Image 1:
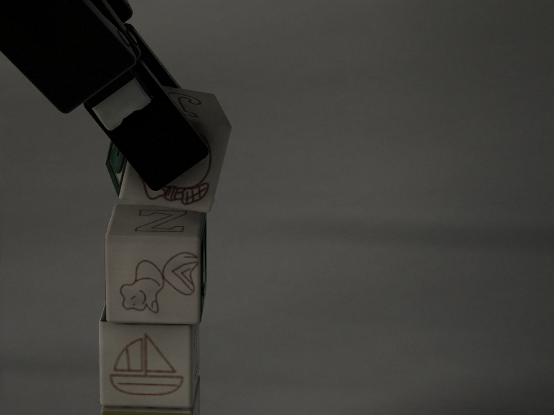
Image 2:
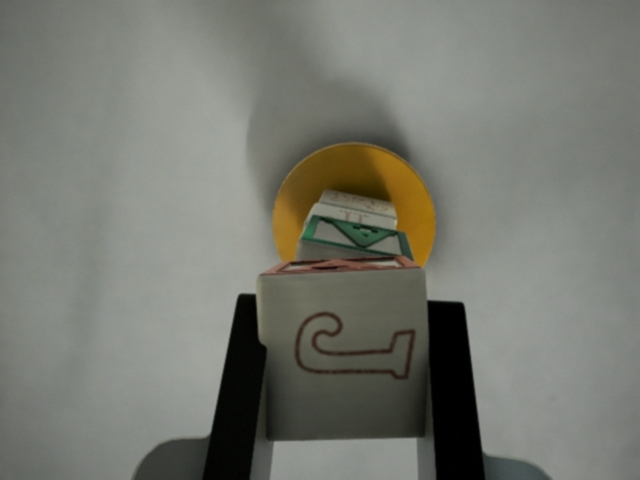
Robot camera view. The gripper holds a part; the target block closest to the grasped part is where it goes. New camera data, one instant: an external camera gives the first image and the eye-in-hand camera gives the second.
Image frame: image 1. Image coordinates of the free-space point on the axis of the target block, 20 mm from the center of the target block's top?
x=155, y=160
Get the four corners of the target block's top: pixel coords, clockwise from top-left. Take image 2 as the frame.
x=297, y=238, x=417, y=261, x=391, y=369, x=279, y=346
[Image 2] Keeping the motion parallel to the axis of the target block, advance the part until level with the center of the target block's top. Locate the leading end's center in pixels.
x=347, y=304
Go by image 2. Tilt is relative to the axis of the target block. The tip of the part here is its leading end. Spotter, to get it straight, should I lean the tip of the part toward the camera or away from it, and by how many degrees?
Toward the camera, 13°
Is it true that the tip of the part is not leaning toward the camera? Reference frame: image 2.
Yes
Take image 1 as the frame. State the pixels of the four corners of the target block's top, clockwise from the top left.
x=113, y=202, x=207, y=204, x=201, y=237, x=103, y=235
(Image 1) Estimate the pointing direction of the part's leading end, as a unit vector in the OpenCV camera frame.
[-0.24, 0.91, 0.33]
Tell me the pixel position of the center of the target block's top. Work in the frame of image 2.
x=345, y=305
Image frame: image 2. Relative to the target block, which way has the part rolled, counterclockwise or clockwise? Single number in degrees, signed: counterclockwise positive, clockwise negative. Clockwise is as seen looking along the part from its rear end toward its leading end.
14
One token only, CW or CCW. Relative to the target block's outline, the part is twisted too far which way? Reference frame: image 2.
CCW
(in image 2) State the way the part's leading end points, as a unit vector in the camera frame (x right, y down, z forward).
[0.06, -0.04, 1.00]
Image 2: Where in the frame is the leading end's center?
x=345, y=322
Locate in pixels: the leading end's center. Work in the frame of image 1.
x=157, y=189
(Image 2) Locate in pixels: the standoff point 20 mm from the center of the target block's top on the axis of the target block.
x=341, y=341
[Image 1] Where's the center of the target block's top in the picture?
x=156, y=219
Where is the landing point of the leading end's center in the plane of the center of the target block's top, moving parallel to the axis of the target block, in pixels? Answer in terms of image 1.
x=157, y=220
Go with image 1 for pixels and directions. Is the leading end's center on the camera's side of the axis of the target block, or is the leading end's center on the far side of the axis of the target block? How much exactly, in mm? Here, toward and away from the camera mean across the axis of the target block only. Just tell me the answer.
0.4 mm to the camera's side
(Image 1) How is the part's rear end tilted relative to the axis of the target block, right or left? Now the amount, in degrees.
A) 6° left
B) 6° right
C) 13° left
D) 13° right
D
